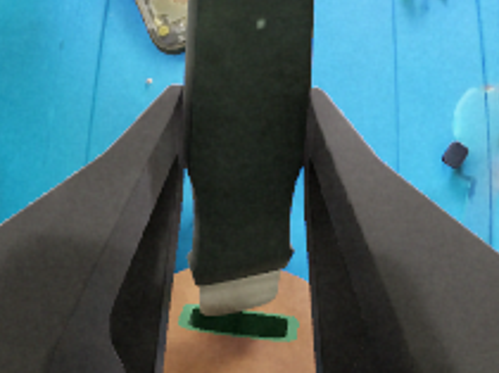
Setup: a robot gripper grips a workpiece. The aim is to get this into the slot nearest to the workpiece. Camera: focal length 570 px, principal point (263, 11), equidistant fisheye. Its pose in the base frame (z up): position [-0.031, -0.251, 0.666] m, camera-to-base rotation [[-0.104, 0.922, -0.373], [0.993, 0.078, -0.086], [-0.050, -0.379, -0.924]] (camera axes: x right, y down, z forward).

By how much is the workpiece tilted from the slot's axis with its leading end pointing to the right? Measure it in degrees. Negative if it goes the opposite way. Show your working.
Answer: Leading end at (239, 310)
50 mm back along its center line: (244, 169)
If it were straight, that would be at (247, 147)
The difference has a component of 1.5 px to the left
At about 4.52 px/mm, that's 1.5 / 4.52 = 0.3 mm
Its tail end leans asin(0.3 / 50) = 0° that way
So: 0
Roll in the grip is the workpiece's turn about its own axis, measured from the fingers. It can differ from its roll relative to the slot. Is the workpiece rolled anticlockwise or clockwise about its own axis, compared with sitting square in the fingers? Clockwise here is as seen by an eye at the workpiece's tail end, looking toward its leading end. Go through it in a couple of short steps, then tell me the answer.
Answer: Across its leading end, its midline runs from (205, 318) to (271, 303)
Square in the fingers, that would run from (204, 309) to (273, 311)
So it's rolled about 19° anticlockwise
So: anticlockwise
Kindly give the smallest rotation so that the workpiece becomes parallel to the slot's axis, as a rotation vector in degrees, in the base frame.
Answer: [0, -11, 1]
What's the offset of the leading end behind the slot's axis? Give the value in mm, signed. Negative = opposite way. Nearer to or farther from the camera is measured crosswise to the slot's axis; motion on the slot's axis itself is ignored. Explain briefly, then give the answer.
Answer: Leading end at (239, 310), slot at (238, 322)
Gap along the axis ≈ 5.1 mm
Pushed straight in, it lands at (238, 324)
Its miss has a component of 1.4 px toward the viewer
Scale that way ≈ 2.38 px/mm
Offset = 1.4 / 2.38 = 0.6 mm
So: -0.6
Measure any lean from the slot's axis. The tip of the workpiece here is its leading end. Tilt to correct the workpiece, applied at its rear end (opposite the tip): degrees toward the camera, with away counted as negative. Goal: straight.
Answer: -11°
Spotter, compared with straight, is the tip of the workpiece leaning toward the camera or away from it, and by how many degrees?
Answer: Away from the camera, 11°
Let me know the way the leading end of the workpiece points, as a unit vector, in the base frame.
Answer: [0.71, -0.01, -0.70]
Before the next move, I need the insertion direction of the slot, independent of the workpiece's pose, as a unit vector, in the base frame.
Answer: [0.83, 0.00, -0.55]
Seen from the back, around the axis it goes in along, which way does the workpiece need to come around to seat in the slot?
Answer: Clockwise
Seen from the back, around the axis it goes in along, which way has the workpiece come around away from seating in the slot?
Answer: Counterclockwise
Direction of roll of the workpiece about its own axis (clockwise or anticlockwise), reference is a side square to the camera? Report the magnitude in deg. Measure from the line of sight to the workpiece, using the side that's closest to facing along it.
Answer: anticlockwise, 19°
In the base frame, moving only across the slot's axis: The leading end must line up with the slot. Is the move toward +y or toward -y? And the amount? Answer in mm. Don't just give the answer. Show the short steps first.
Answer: Move to the right ≈ 0.0 mm, along [-0.06, 0.99, -0.08]
Move away from the viewer ≈ 0.6 mm, along [-0.55, -0.10, -0.83]
y: 0.0 × 0.99 + 0.6 × -0.1 = -0.1 mm
So: -y, 0.1 mm
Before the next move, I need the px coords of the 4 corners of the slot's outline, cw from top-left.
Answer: (193, 305), (288, 317), (286, 339), (186, 327)
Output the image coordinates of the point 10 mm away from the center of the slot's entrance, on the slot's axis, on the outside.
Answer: (239, 296)
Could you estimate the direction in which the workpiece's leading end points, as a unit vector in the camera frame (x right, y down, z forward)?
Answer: [-0.05, 0.92, 0.38]
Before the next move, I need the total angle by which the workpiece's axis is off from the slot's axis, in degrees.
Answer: 11°
